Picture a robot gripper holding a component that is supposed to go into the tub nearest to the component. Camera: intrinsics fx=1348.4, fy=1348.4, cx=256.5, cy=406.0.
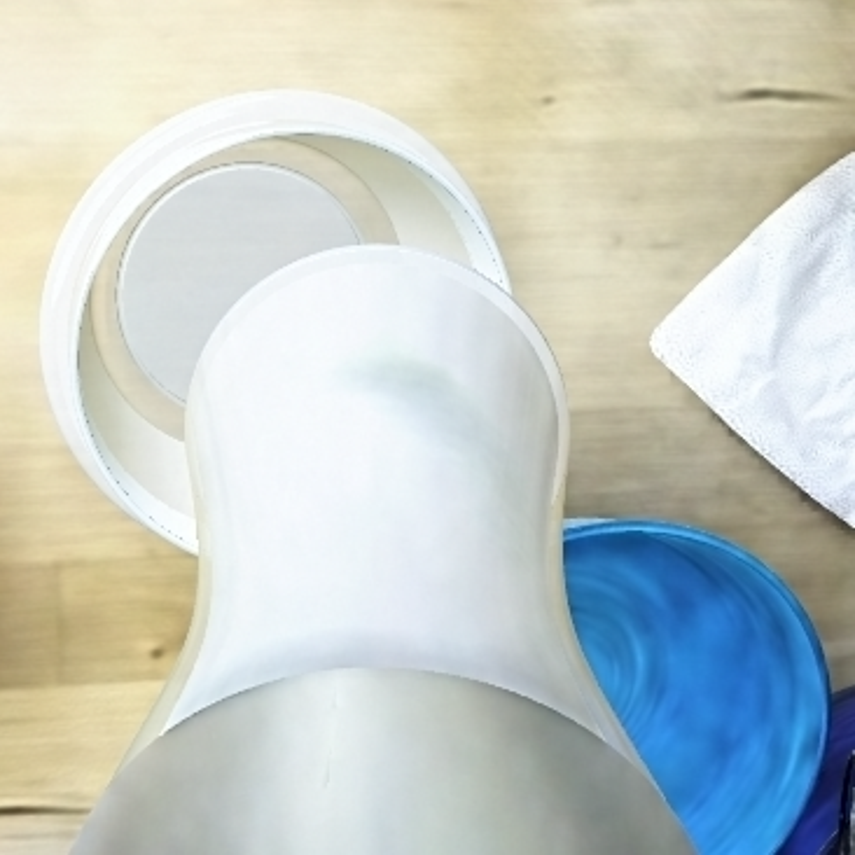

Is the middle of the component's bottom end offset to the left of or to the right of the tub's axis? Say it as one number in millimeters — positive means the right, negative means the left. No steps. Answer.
5.5
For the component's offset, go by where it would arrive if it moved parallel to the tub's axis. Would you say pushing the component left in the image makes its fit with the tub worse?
No
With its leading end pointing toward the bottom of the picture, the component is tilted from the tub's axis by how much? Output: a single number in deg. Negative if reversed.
-1
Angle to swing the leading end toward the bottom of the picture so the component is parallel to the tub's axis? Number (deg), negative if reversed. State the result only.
1
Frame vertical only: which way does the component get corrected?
Toward the top
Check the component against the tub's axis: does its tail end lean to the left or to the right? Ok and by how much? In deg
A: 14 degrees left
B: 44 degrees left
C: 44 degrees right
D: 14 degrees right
A
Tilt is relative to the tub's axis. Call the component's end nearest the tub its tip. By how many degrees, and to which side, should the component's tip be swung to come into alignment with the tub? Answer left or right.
14 degrees, left
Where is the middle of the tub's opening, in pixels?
(300, 360)
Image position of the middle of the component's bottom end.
(374, 431)
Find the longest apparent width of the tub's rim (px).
440 px
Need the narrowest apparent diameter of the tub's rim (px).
418 px
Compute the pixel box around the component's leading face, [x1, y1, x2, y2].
[187, 244, 568, 605]
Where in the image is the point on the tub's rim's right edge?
(514, 351)
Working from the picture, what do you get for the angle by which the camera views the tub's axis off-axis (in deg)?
18 degrees
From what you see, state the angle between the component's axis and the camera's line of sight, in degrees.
18 degrees
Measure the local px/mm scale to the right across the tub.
5.3
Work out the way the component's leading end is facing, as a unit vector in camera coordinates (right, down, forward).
[0.08, -0.29, 0.95]
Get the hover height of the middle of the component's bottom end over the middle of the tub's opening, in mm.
35.3 mm
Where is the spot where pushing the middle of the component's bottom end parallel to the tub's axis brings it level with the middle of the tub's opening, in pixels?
(329, 378)
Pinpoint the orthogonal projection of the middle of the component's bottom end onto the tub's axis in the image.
(342, 411)
